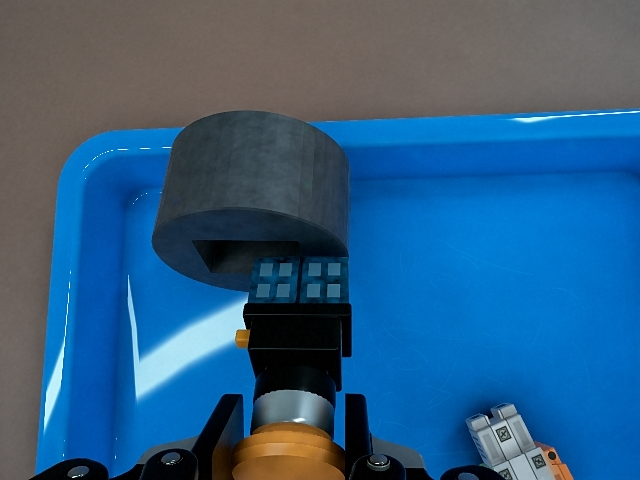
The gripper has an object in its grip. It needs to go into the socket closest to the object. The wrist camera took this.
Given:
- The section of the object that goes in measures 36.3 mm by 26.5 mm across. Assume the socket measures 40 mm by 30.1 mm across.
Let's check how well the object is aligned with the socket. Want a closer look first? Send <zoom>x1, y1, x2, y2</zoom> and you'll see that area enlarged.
<zoom>150, 140, 490, 480</zoom>
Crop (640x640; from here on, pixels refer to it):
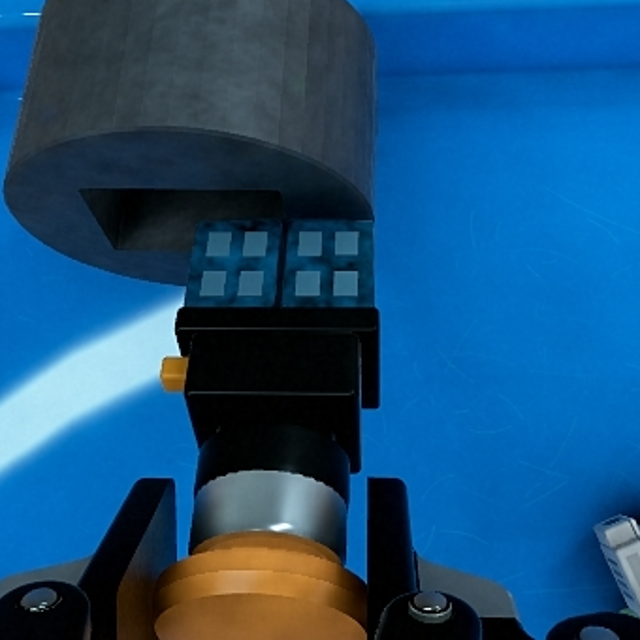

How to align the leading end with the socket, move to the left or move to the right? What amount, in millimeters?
left, 20.8 mm

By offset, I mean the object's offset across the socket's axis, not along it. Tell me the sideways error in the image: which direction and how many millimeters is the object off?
Right, 20.8 mm

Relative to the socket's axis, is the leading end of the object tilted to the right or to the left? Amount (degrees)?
right, 2 degrees

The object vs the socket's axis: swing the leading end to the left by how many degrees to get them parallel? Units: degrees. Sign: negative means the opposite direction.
2

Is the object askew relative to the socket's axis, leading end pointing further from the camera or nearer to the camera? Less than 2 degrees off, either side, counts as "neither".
further

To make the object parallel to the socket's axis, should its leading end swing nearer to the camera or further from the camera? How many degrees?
nearer, 17 degrees

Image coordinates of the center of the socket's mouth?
(191, 222)

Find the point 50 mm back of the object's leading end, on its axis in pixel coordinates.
(273, 465)

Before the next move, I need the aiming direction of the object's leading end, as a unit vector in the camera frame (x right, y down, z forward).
[0.04, -0.72, 0.69]

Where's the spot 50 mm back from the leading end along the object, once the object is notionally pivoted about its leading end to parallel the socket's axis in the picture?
(275, 492)

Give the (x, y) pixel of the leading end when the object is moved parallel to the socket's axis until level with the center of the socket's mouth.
(291, 229)
